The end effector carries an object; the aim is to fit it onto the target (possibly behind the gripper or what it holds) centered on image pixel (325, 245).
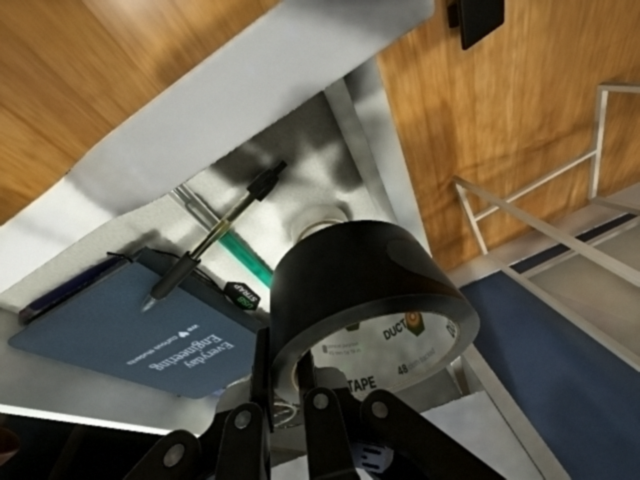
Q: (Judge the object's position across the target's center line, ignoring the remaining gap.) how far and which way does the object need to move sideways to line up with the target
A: 6.9 mm left

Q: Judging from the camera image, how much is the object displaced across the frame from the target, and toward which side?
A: 6.9 mm toward the right

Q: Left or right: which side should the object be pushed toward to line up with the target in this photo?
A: left
